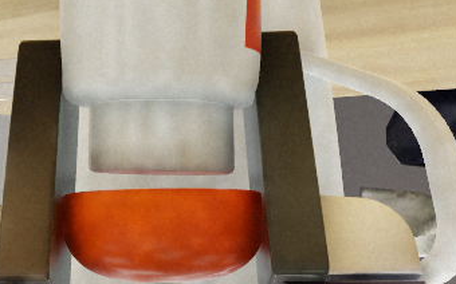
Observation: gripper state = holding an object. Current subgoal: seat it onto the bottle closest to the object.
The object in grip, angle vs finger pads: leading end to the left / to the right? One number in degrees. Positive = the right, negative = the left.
0.3
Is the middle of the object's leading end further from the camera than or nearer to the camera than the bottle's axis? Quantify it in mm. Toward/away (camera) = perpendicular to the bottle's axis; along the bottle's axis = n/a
Hard to tell from this view: probably between 17.0 mm nearer and 10.0 mm further. I'd look again from closer, or from another side.
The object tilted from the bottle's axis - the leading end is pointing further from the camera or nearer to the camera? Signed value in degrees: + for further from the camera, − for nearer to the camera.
3.1
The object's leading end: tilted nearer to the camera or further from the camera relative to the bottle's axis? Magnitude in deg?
3.1° further
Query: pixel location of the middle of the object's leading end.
(162, 194)
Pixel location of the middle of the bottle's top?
(160, 173)
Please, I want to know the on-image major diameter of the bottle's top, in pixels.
147
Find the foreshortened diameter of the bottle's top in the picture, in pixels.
5
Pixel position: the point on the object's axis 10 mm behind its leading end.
(164, 265)
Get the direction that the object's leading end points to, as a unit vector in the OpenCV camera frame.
[-0.01, -0.96, 0.29]
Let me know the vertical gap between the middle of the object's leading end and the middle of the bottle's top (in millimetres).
3.1
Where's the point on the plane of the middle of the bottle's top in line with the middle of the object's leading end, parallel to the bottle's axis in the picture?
(162, 172)
